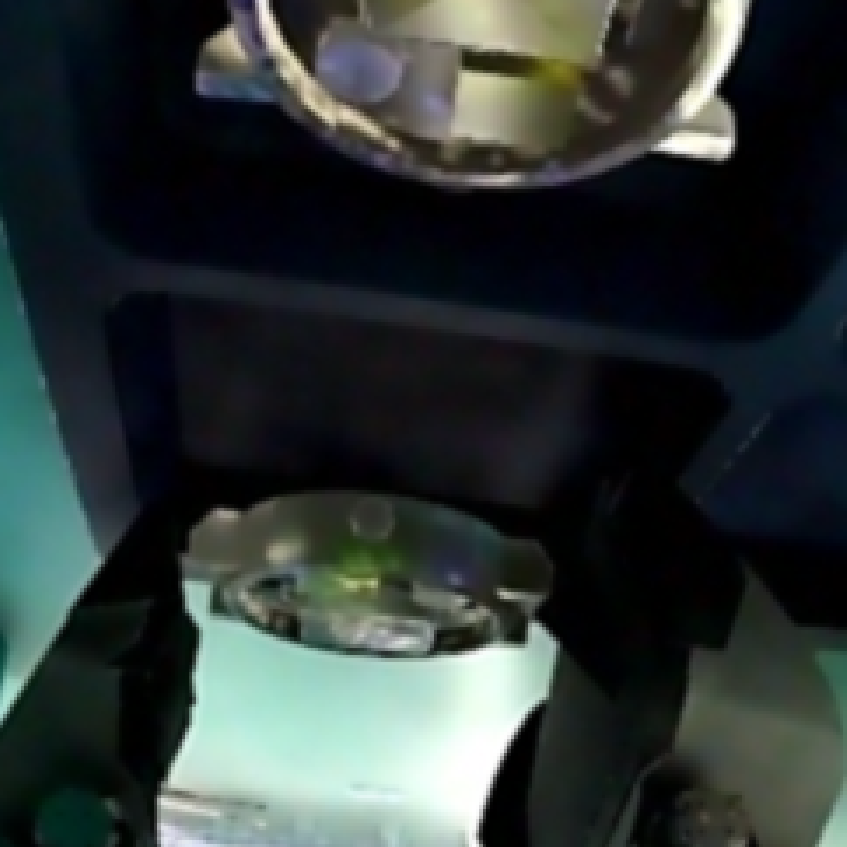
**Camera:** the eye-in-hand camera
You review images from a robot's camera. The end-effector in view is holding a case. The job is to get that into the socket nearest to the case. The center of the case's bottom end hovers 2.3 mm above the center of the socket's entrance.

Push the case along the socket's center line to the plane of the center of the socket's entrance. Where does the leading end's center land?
(376,527)

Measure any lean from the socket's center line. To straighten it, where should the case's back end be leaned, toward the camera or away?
It should be leaned toward the camera.

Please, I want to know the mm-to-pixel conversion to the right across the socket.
8.6

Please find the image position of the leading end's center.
(374,544)

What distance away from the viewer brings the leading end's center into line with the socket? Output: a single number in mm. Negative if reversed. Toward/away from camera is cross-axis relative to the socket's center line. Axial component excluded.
-13.8

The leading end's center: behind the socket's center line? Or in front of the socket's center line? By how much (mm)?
13.8 mm behind

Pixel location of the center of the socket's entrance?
(392,480)

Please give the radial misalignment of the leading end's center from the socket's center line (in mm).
13.9
